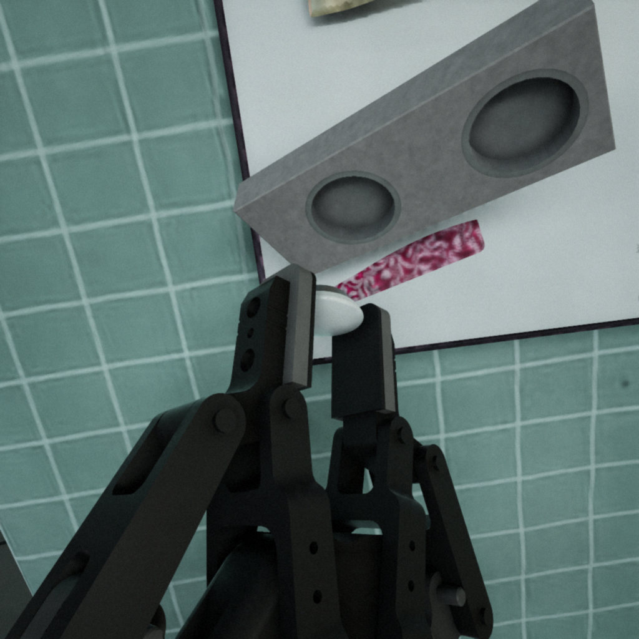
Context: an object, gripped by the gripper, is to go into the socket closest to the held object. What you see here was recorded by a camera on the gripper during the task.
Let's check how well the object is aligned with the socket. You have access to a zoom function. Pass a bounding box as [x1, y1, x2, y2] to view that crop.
[170, 100, 450, 380]
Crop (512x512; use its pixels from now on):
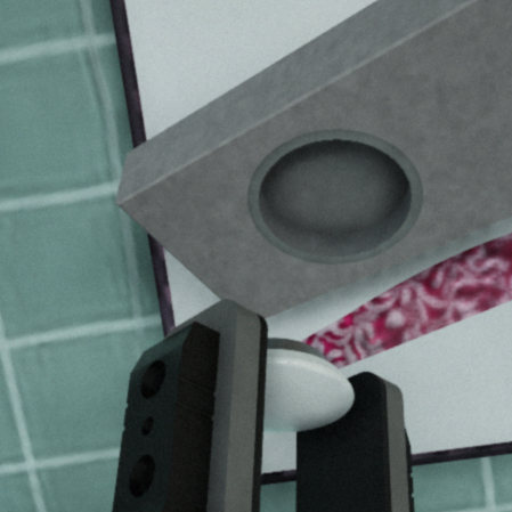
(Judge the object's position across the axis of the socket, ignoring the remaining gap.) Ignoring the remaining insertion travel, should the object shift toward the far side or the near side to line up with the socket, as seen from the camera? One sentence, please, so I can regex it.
It should shift toward the near side.
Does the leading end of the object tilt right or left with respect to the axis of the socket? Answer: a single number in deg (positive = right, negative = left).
-1.3
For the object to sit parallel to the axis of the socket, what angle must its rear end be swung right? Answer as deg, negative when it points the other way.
-1.3
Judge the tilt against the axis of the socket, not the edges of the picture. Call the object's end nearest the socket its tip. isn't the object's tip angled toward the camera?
yes
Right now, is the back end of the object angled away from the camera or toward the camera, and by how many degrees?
Away from the camera, 8.0 degrees
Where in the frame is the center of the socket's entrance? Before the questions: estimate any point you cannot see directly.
(334, 202)
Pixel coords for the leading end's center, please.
(274, 363)
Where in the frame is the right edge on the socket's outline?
(410, 204)
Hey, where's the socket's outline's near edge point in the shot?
(338, 139)
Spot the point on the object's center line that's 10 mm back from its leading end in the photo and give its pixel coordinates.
(273, 412)
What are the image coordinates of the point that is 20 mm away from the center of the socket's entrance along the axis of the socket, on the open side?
(333, 277)
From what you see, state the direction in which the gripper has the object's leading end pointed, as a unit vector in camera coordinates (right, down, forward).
[0.02, -0.90, 0.43]
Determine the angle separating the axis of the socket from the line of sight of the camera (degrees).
42.0
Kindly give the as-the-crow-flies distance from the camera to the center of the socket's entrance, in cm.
16.1 cm
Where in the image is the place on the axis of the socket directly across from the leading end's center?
(333, 331)
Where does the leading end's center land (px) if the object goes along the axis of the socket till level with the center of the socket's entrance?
(282, 238)
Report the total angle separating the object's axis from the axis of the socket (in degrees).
8.1
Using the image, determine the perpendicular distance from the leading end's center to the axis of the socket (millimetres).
14.6
